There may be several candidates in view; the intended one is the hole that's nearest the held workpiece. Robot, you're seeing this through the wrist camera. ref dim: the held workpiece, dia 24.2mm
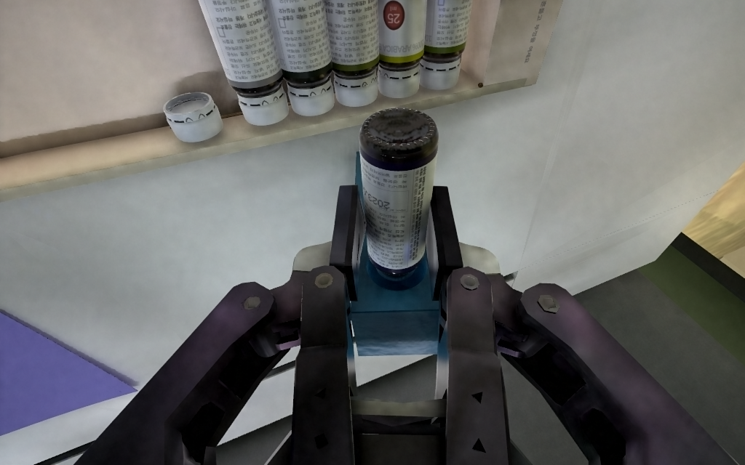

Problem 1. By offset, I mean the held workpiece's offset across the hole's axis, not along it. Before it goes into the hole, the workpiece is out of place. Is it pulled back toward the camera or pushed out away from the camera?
Pulled back

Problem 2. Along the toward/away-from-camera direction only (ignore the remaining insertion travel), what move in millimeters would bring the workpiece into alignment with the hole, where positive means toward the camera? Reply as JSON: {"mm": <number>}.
{"mm": -2}

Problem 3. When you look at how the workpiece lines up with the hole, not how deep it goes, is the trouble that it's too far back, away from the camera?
No
